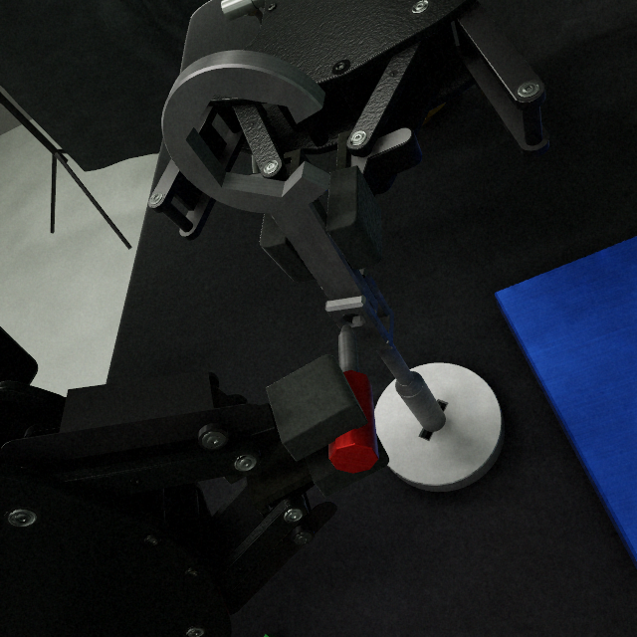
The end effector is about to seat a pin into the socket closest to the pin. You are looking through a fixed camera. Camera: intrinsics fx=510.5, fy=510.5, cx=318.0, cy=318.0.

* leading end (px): [346, 327]
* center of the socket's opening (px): [352, 320]
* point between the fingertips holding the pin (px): [367, 404]
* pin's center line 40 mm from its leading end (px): [353, 445]
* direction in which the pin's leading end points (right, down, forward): [0.01, -0.64, 0.77]
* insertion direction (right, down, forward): [0.12, -0.85, 0.51]
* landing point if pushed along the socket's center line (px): [347, 320]
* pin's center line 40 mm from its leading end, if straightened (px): [332, 470]
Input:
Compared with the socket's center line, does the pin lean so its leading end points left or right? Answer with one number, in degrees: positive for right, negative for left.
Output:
-6
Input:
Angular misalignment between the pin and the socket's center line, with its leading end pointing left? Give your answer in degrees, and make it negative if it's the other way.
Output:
6
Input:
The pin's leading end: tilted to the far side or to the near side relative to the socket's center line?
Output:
far side
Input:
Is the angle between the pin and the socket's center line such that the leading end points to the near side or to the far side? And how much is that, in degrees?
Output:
far side, 20°
